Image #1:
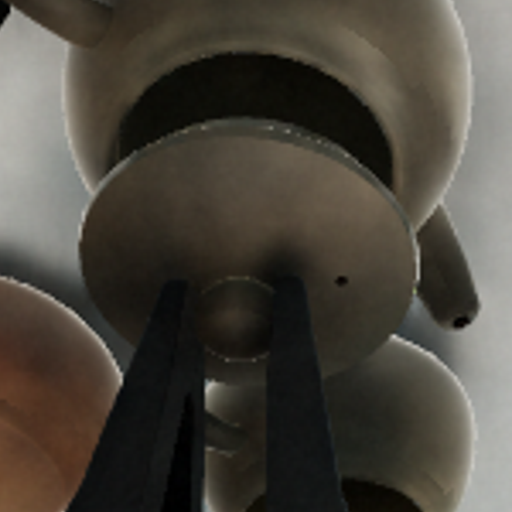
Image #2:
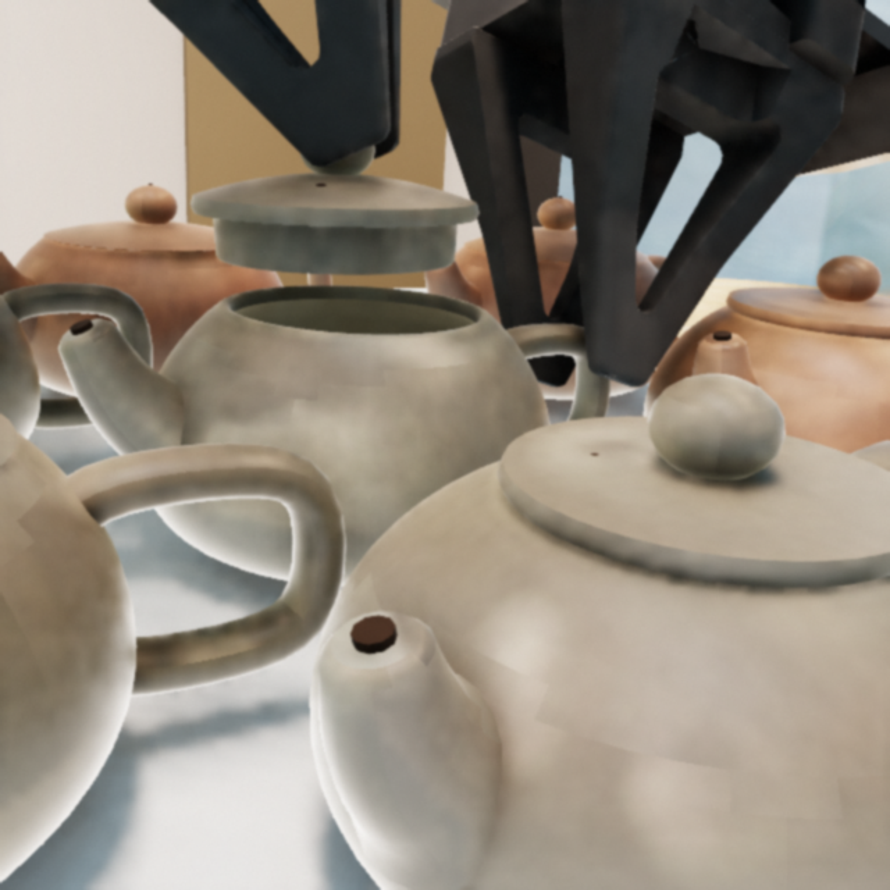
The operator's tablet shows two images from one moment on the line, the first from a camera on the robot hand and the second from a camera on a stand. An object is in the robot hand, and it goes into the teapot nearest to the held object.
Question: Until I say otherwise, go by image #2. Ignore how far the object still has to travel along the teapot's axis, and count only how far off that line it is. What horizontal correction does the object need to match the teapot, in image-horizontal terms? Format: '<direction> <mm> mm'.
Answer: right 3.9 mm
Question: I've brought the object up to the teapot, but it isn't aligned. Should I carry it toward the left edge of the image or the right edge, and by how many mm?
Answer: The right edge, 3.9 mm
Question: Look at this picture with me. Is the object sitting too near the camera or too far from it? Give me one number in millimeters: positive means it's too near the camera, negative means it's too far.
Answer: -1.0 mm
